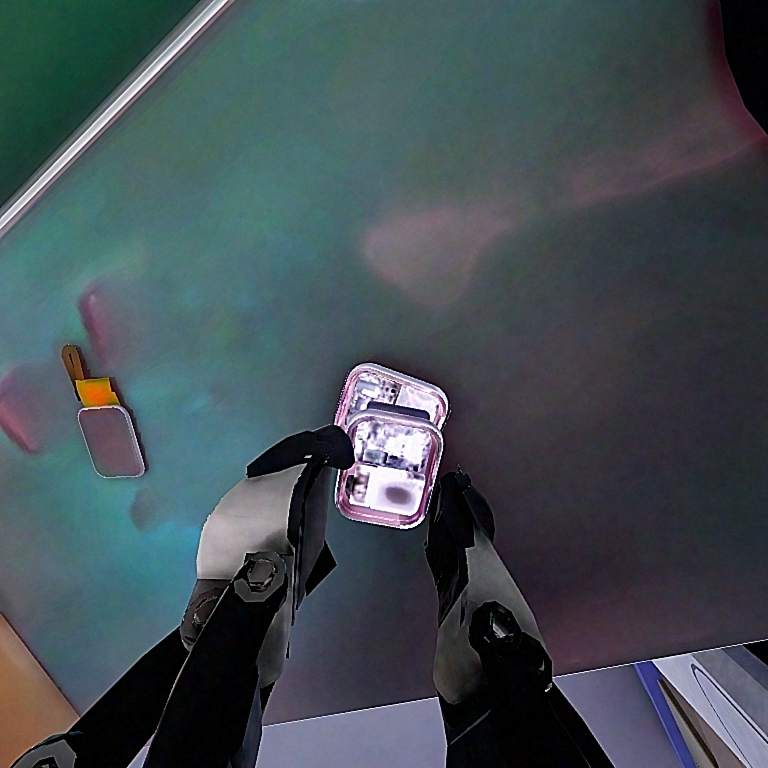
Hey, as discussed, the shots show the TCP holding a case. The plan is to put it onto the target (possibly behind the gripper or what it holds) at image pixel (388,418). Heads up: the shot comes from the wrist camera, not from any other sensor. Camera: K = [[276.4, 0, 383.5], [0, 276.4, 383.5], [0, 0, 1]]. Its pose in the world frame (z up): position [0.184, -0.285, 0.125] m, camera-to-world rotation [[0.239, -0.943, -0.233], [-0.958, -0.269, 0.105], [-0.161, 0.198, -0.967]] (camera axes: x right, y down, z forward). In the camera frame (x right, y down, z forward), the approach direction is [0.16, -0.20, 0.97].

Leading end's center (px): (387, 459)
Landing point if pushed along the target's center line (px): (388, 455)
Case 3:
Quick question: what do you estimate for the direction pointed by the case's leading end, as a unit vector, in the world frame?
[-0.03, 0.14, -0.99]
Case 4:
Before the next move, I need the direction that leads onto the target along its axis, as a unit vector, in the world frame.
[0.00, 0.00, -1.00]
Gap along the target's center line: 4.0 mm
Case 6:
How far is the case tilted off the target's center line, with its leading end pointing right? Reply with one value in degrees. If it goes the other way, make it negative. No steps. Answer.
-8
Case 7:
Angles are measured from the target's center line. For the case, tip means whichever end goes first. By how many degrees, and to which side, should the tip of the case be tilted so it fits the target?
8° to the right
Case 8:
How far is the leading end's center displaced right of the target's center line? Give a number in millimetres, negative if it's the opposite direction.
+6.0
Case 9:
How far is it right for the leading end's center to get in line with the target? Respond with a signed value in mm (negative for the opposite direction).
-6.0
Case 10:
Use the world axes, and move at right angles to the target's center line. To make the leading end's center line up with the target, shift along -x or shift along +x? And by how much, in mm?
+x, 16.3 mm
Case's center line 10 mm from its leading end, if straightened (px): (383, 471)
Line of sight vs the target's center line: 20°
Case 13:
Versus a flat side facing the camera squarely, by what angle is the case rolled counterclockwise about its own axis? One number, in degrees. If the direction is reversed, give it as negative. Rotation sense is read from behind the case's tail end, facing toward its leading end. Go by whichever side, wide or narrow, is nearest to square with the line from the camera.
-10
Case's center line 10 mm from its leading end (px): (387, 471)
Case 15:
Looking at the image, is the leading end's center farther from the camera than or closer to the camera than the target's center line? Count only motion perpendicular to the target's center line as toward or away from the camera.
Farther
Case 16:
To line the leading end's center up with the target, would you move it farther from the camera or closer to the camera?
Closer
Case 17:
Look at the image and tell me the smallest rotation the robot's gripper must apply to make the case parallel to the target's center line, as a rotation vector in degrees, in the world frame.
[-8, -2, 0]
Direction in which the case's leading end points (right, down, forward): [0.02, -0.21, 0.98]
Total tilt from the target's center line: 8°
